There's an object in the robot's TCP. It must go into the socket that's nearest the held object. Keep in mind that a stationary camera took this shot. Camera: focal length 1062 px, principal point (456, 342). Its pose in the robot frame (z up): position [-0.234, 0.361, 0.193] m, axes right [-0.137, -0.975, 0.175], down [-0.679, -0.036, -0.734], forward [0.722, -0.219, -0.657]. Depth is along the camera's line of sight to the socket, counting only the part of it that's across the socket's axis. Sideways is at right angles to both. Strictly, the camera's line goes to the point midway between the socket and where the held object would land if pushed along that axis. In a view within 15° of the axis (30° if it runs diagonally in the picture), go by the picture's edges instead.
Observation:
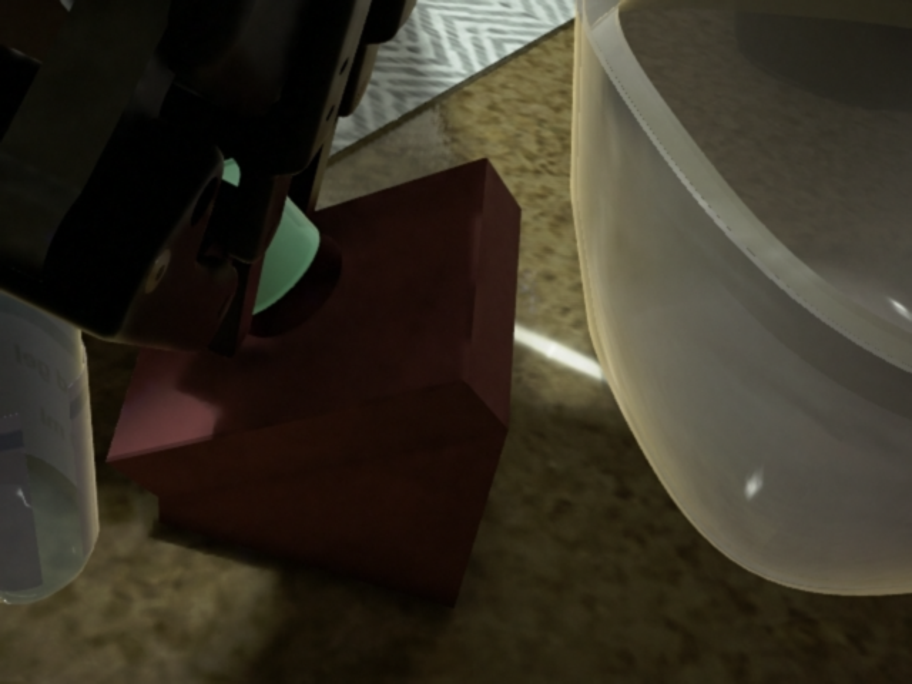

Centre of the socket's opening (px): (287, 283)
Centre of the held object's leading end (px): (273, 271)
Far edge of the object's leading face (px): (257, 255)
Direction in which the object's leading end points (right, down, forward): [0.57, 0.63, 0.53]
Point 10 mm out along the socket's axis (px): (259, 254)
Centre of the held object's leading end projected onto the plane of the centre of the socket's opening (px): (293, 292)
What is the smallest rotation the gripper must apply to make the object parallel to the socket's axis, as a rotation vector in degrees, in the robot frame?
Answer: [6, -8, 7]
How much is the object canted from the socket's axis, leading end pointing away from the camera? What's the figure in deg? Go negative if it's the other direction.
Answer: -13
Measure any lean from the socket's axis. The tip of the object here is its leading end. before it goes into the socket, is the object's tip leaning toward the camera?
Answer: yes
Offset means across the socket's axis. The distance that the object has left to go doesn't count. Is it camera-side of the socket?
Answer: Yes.
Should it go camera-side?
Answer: No.
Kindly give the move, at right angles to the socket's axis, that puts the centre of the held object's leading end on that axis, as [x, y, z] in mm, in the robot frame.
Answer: [3.2, 1.0, -0.5]
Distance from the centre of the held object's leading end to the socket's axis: 3.4 mm
